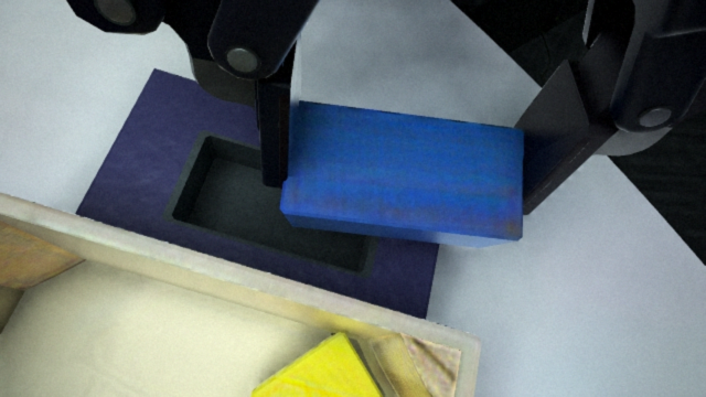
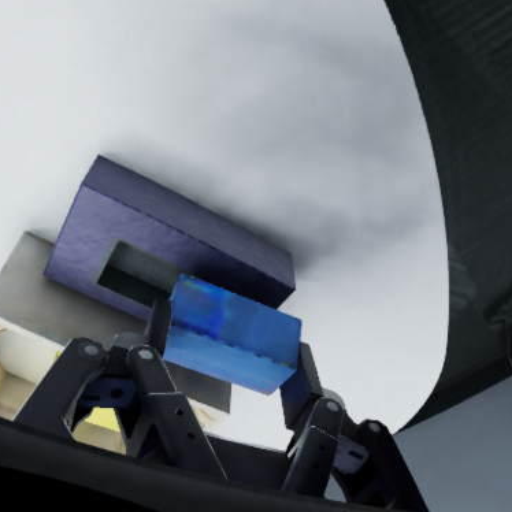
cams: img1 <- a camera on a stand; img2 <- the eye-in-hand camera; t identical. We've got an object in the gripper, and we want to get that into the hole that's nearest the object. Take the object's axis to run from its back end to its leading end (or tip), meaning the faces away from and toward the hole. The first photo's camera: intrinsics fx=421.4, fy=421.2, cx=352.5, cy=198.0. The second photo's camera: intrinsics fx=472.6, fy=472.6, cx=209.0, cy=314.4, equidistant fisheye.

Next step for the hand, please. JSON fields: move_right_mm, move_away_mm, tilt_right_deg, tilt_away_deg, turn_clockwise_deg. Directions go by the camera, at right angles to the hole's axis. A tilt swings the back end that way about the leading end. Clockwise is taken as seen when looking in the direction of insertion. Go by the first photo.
{"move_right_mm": -31.2, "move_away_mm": -11.3, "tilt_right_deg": 2, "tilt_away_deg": 11, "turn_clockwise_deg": 9}
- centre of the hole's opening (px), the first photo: x=282, y=201
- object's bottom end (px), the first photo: x=390, y=191
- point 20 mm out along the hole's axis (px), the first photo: x=281, y=177
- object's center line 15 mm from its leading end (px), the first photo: x=398, y=180
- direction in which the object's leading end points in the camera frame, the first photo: [-0.06, 0.18, 0.98]
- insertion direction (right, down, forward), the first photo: [-0.15, 0.35, 0.93]
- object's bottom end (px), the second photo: x=232, y=313
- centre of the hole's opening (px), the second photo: x=164, y=289
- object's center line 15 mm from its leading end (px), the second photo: x=227, y=339
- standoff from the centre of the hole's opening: 8 mm
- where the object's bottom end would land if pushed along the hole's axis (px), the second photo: x=233, y=301
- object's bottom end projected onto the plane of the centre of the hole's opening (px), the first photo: x=385, y=199
